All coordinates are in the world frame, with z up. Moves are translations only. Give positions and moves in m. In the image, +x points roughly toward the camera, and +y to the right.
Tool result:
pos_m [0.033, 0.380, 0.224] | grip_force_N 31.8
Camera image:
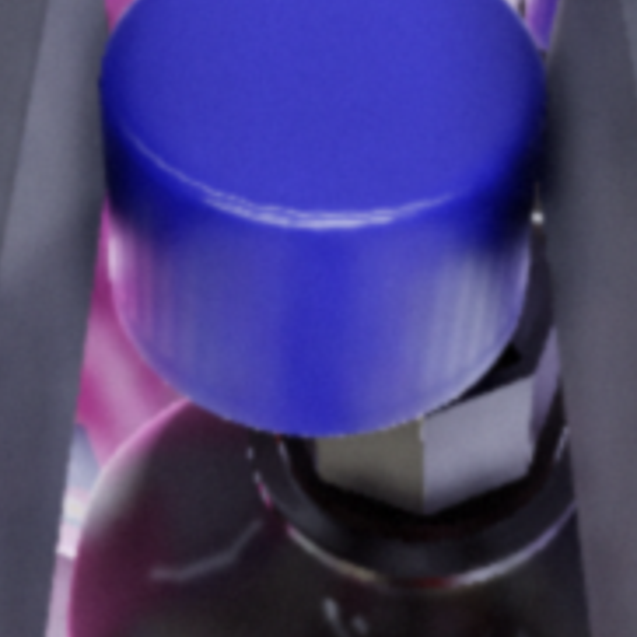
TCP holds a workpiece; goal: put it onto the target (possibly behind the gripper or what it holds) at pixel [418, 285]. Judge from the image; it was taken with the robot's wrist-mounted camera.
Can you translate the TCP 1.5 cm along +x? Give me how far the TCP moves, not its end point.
[0.015, 0.000, 0.000]

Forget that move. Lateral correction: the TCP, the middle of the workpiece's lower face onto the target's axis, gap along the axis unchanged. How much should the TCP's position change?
[-0.005, 0.007, 0.000]
